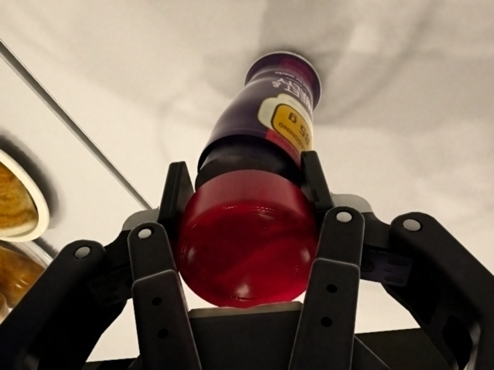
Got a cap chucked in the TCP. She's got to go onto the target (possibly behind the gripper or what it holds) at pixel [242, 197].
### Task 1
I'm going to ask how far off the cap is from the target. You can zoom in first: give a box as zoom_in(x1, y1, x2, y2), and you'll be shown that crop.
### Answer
zoom_in(120, 120, 340, 340)
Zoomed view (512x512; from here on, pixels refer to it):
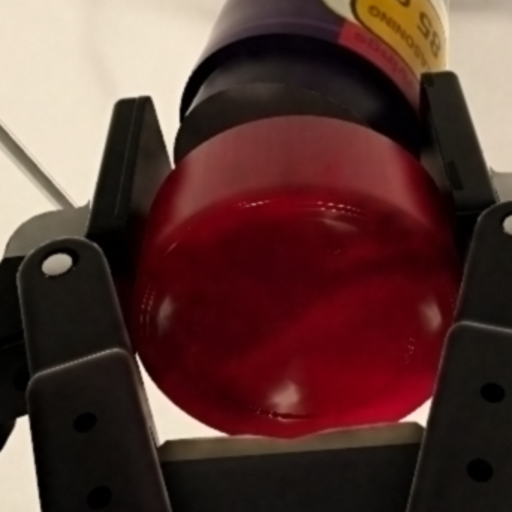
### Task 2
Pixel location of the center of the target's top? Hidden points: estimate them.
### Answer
(283, 179)
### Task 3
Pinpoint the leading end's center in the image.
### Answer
(298, 248)
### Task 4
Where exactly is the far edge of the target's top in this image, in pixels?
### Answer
(259, 253)
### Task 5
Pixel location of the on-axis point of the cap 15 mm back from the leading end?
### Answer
(300, 308)
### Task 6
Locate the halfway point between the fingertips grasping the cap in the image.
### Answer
(290, 114)
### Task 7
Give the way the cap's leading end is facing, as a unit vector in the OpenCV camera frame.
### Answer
[-0.01, -0.50, 0.86]
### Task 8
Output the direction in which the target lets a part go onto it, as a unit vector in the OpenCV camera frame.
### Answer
[0.23, -0.62, 0.75]
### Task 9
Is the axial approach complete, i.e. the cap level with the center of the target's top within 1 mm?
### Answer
No
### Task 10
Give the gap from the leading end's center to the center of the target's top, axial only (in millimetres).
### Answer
16
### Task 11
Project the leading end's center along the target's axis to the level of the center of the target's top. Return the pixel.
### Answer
(318, 187)
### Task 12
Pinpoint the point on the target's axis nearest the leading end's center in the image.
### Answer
(261, 240)
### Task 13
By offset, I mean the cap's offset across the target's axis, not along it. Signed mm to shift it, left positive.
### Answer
6 mm
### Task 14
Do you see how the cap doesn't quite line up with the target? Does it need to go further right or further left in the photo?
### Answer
It needs to go further left.
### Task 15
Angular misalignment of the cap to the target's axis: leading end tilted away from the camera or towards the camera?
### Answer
Away
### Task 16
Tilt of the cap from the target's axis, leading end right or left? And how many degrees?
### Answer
11 degrees left
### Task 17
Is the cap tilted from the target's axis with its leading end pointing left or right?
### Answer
Left
